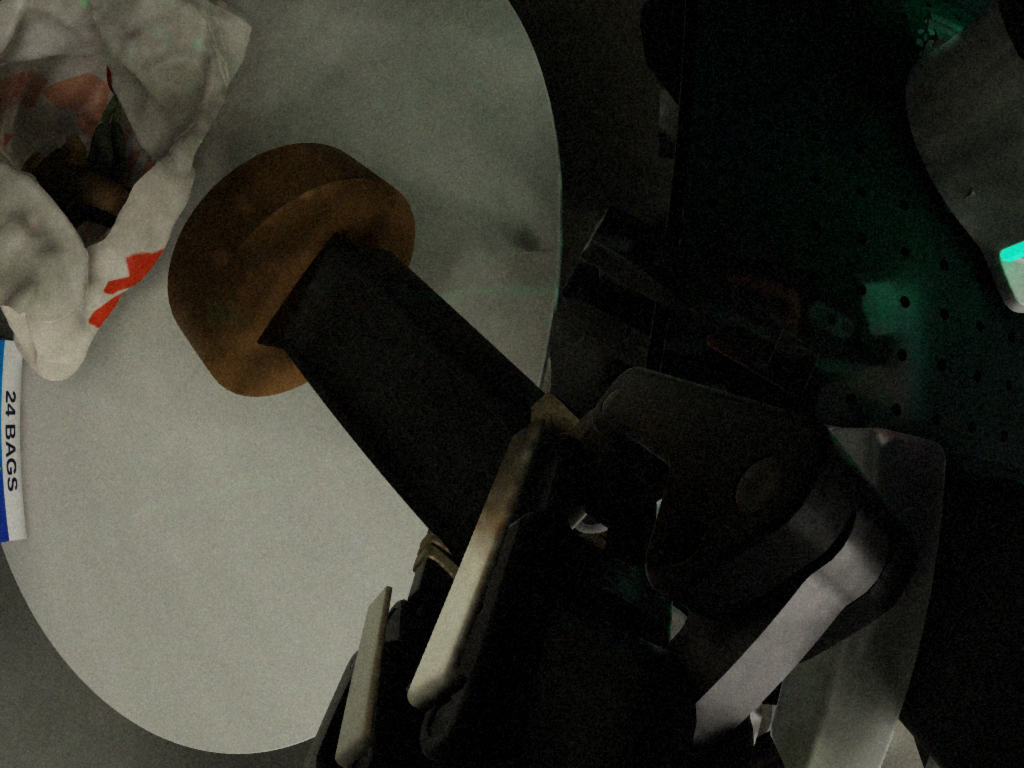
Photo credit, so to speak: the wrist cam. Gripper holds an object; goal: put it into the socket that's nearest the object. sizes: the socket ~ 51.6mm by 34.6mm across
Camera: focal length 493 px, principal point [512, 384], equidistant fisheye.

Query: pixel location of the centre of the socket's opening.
[319, 298]
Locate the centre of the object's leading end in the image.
[330, 292]
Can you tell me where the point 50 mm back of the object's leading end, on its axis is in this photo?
[406, 374]
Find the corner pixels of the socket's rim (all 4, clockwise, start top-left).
[335, 230], [379, 258], [308, 354], [255, 343]
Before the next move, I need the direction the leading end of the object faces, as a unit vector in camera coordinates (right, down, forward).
[-0.69, -0.65, 0.31]
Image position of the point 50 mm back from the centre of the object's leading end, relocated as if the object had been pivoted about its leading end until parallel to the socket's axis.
[415, 373]
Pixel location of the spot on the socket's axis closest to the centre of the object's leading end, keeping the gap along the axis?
[322, 301]
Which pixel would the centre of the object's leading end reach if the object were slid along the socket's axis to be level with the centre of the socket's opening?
[327, 289]
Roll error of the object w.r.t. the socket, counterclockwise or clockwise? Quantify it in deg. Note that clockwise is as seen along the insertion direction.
counterclockwise, 15°
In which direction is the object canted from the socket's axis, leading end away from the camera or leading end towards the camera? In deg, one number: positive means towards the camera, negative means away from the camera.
-6
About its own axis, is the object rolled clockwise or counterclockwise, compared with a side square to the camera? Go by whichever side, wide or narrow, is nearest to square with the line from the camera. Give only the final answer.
counterclockwise
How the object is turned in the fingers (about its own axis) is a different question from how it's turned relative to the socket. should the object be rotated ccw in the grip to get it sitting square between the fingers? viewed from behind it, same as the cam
no
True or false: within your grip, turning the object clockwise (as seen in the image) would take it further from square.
False
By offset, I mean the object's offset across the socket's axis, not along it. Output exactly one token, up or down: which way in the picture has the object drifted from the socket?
up
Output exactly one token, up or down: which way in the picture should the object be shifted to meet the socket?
down
